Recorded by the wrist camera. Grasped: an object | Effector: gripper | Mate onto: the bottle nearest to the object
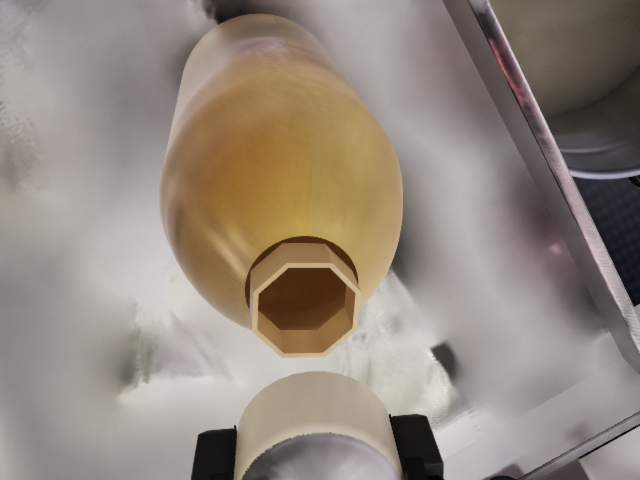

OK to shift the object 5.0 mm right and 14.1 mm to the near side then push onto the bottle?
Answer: Not yet. Tilt the object's tail end 4 degrees right and 5 degrees to the far side, pivoting on its leading end. Then make that move, and slide it straight on.
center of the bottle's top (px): (306, 311)
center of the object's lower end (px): (314, 436)
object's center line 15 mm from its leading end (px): (317, 476)
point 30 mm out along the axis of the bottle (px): (322, 373)
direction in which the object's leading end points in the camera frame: [-0.05, -0.34, 0.94]
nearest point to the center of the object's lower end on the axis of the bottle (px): (324, 383)
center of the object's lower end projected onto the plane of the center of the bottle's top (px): (298, 358)
